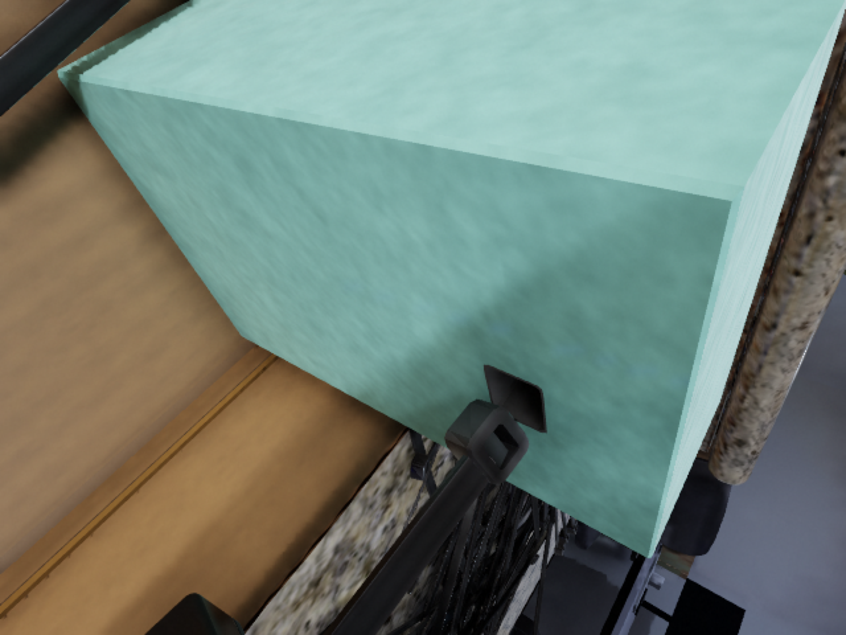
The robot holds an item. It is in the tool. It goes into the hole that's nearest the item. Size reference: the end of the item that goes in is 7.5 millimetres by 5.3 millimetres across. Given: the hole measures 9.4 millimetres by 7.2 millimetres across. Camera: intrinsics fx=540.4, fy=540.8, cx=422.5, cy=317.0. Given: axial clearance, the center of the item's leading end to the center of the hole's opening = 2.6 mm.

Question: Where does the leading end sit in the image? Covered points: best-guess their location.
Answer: (505, 417)
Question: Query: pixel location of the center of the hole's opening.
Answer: (515, 399)
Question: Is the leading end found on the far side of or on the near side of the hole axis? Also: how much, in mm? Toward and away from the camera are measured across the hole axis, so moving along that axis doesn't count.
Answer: 0.0 mm
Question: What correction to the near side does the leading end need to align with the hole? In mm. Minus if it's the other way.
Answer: 0.0
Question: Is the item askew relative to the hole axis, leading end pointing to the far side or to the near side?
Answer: near side
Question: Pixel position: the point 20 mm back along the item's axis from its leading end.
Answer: (395, 562)
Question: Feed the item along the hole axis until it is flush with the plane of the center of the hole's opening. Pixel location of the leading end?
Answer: (516, 400)
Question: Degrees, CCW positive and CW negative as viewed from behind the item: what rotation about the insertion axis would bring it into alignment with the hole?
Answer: -27°
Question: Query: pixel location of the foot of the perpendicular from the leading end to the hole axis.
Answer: (504, 416)
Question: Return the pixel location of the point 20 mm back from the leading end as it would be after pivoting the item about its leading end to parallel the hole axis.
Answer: (404, 569)
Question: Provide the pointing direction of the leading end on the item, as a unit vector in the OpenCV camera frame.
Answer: [0.63, -0.67, 0.40]
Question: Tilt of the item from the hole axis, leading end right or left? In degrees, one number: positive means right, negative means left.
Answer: +3
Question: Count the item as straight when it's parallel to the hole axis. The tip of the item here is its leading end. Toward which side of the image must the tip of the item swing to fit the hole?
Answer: Left
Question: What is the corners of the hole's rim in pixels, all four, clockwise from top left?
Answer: (484, 365), (540, 388), (544, 432), (494, 409)
